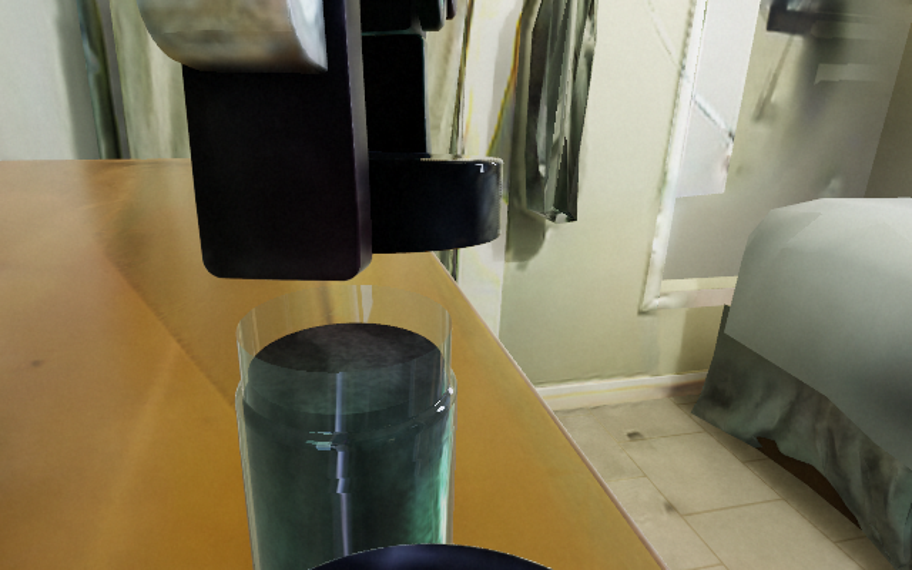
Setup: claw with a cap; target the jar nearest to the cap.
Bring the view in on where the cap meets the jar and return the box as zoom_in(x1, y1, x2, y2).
zoom_in(190, 180, 580, 570)
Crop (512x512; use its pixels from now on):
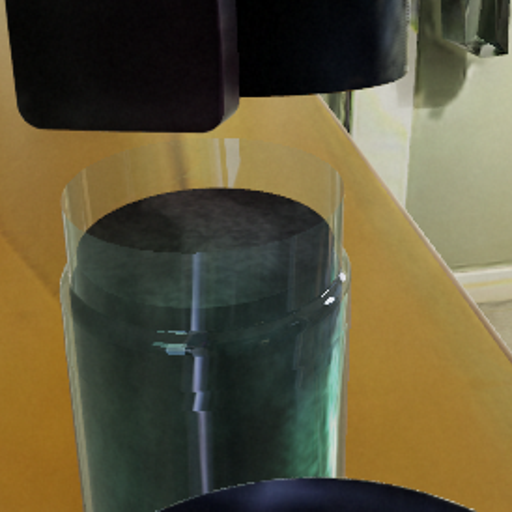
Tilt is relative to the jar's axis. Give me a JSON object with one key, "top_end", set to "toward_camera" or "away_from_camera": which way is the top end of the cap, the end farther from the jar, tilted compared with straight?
{"top_end": "away_from_camera"}
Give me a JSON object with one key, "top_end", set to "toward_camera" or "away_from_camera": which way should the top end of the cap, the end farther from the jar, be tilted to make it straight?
{"top_end": "toward_camera"}
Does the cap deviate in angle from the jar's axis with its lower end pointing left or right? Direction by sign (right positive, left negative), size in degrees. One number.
-1
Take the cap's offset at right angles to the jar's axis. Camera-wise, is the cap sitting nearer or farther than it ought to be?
nearer
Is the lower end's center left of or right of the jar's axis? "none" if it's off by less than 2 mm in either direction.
right
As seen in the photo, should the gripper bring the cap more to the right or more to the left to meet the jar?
It should bring it more to the left.
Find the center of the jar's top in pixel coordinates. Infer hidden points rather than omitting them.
[208, 238]
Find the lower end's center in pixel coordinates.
[240, 66]
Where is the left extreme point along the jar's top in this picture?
[76, 244]
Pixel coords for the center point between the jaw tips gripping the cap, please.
[204, 92]
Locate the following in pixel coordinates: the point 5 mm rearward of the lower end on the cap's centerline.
[240, 29]
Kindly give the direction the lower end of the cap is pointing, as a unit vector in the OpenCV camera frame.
[-0.03, 0.97, 0.23]
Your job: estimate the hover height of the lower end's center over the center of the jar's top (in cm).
2.6 cm
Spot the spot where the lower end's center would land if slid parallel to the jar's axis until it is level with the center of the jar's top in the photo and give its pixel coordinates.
[243, 242]
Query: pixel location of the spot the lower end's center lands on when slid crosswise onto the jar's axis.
[202, 64]
